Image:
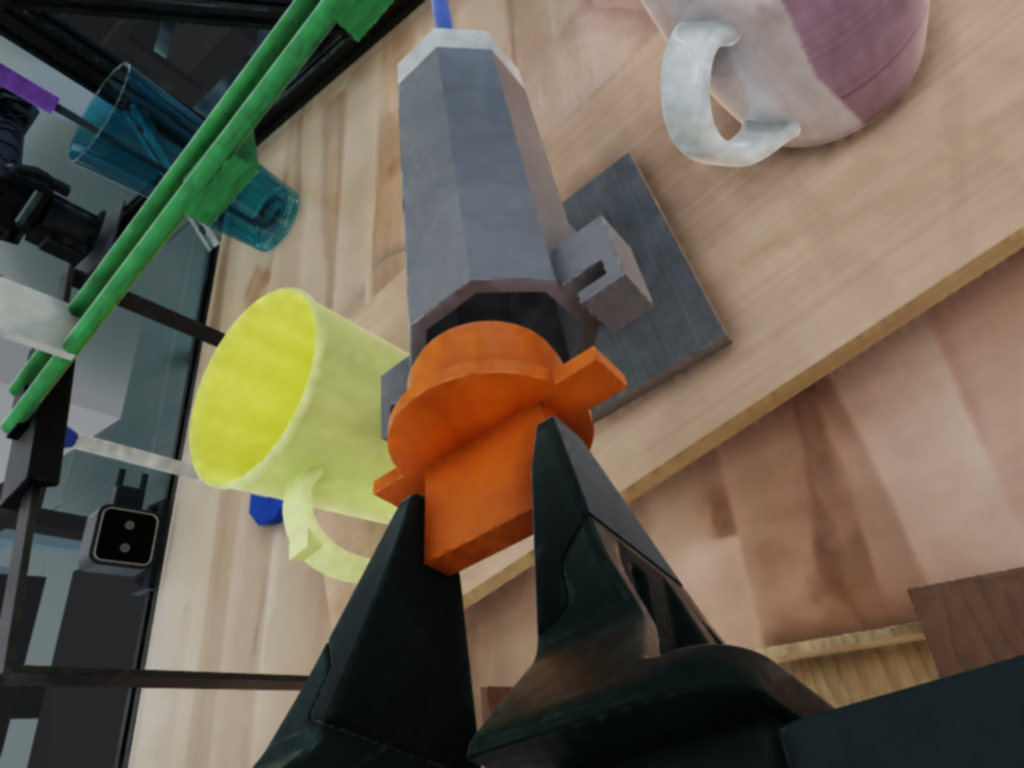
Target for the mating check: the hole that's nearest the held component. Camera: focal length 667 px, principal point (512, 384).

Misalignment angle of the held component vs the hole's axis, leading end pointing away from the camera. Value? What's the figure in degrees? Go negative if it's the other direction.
2.4

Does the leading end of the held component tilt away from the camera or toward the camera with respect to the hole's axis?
Away

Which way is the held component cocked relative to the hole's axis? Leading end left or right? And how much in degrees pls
Right, 3.0 deg

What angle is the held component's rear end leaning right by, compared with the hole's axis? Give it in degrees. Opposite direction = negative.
-3.0
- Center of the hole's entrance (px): (504, 352)
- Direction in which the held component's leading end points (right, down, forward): [-0.08, -0.72, 0.69]
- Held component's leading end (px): (486, 375)
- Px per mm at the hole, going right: 3.9
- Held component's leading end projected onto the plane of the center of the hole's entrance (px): (482, 347)
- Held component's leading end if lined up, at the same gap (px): (509, 379)
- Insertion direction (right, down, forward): [-0.13, -0.74, 0.66]

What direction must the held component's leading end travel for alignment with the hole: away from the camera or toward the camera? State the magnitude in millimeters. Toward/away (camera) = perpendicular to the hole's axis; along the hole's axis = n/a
Away, 2.9 mm

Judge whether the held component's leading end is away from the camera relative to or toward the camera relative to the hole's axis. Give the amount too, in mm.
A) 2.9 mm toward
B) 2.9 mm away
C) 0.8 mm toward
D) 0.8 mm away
A
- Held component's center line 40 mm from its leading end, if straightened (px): (507, 516)
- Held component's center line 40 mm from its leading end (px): (496, 513)
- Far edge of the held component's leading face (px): (495, 422)
